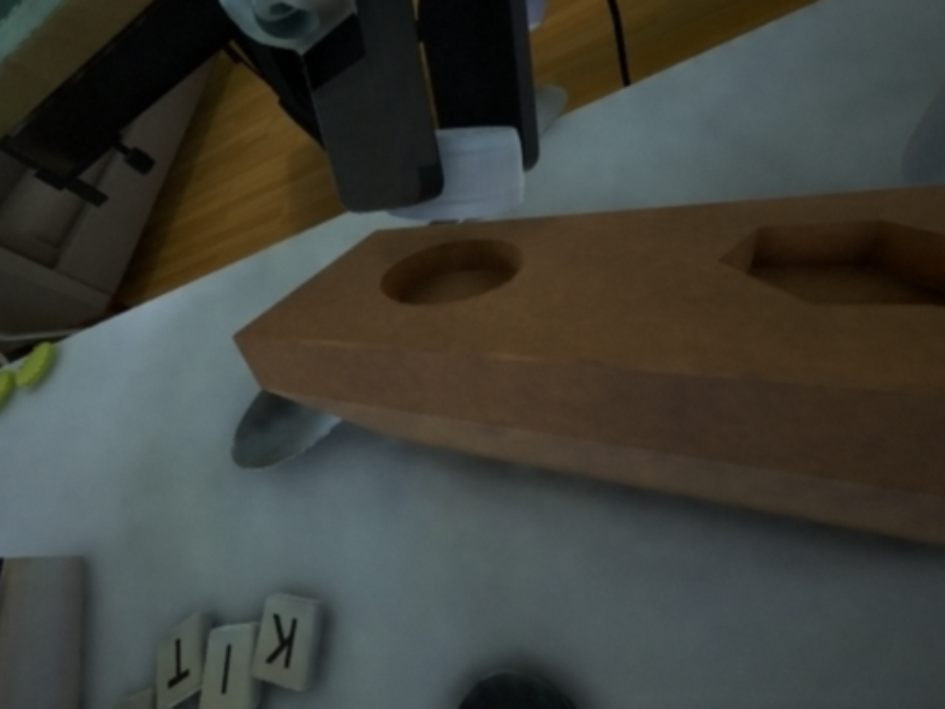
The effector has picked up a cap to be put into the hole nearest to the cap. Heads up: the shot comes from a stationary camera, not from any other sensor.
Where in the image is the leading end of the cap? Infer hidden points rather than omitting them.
(452, 202)

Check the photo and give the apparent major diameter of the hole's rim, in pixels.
147 px

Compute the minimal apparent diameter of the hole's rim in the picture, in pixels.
59 px

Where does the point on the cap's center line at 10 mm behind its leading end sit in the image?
(450, 149)

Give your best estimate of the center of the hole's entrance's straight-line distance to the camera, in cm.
8.2 cm

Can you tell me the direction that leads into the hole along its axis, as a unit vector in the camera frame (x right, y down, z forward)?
[0.21, 0.85, 0.49]

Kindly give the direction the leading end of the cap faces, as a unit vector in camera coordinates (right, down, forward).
[0.07, 0.88, 0.47]

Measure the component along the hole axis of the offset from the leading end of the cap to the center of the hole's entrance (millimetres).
11.6 mm

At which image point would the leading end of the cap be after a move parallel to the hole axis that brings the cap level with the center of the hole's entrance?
(462, 254)

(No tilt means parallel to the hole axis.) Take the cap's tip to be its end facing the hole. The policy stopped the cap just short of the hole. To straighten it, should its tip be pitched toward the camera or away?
Its tip should be pitched away from the camera.

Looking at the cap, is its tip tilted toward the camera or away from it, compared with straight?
toward

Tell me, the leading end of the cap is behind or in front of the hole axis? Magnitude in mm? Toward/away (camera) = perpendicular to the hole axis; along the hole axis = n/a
Behind, 5.5 mm

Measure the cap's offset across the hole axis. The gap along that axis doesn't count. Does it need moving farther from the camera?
No.
